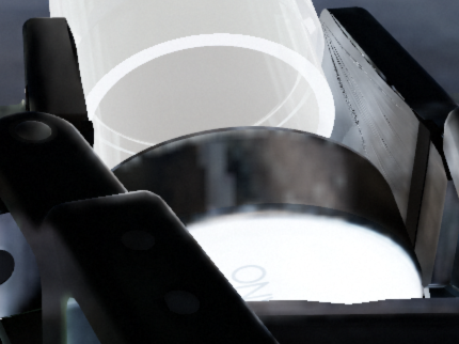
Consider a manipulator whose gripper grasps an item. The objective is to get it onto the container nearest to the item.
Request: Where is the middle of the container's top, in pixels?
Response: [203, 130]

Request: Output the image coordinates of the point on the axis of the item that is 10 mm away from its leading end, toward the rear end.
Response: [242, 292]

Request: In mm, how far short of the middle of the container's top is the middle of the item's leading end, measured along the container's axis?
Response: 17 mm

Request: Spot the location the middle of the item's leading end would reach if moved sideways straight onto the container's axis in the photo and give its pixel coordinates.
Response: [223, 217]

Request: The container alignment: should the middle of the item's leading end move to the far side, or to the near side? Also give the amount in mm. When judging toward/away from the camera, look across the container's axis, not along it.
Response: 3 mm to the near side

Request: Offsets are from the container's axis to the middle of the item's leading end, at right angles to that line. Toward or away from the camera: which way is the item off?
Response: Away from the camera

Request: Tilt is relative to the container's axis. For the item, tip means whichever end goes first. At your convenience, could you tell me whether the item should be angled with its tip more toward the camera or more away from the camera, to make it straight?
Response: Away
